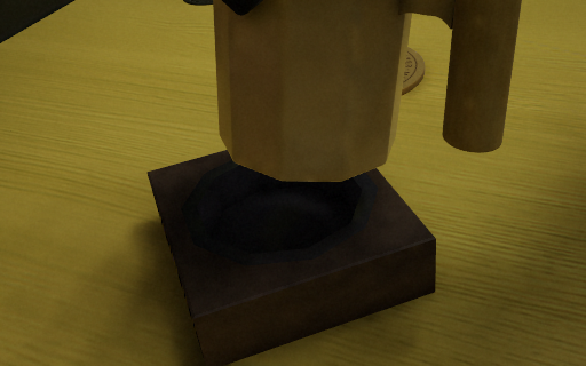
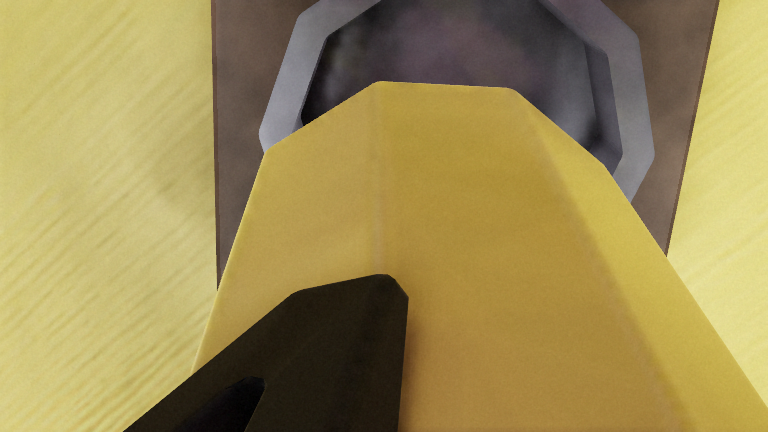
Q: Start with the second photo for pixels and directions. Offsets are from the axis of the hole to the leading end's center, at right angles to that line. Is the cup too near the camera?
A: No

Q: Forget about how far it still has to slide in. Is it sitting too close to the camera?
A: No

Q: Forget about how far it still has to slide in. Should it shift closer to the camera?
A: Yes

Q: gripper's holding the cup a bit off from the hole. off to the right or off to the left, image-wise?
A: to the left

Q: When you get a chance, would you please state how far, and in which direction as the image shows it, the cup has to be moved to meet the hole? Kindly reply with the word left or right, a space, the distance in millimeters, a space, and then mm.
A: right 12.8 mm

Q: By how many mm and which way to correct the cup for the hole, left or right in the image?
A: 12.8 mm right

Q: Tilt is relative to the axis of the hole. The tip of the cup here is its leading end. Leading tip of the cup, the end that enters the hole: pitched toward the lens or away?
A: Toward the lens

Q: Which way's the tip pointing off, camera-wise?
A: Toward the camera.

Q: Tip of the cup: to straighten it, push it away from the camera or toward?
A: Away
